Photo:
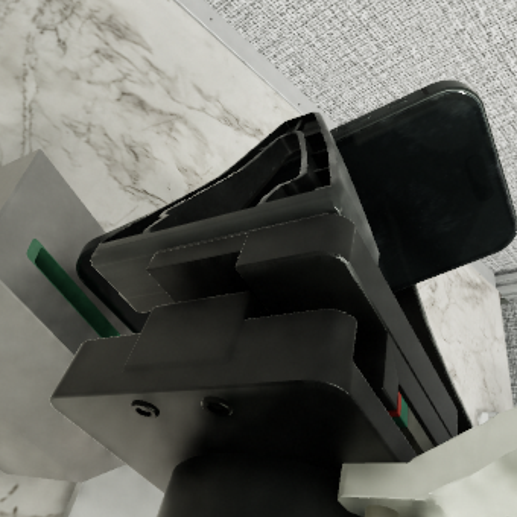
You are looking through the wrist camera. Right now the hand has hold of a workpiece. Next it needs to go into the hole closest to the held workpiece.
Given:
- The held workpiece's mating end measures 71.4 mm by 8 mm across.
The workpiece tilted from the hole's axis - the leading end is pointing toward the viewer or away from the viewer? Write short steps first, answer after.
If it were straight, the workpiece would be seen about 64° from end-on
It's seen about 58° from end-on
Its rear end leans 64 - 58 = 6° toward the viewer, so its leading end points away from the viewer
Answer: Away
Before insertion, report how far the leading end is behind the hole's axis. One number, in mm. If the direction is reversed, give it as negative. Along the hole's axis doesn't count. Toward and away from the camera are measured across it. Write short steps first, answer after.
Leading end at [125, 318], hole at [100, 323]
Gap along the axis ≈ 4.6 mm
Pushed straight in, it lands at [114, 323]
Its miss has a component of 14.0 px away from the viewer
Scale that way ≈ 1.35 px/mm
Offset = 14.0 / 1.35 = 10.4 mm
Answer: 10.4
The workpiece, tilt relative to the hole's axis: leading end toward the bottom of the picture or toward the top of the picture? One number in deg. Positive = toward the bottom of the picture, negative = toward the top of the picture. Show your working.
Leading end at [125, 318]
50 mm back along its center line: [240, 270]
If it were straight, that would be at [243, 267]
The difference has a component of 1.1 px toward the bottom of the picture
At about 2.72 px/mm, that's 1.1 / 2.72 = 0.4 mm
Its rear end leans asin(0.4 / 50) = 0° that way
Answer: 0
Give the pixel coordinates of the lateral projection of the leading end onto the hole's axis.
[111, 319]
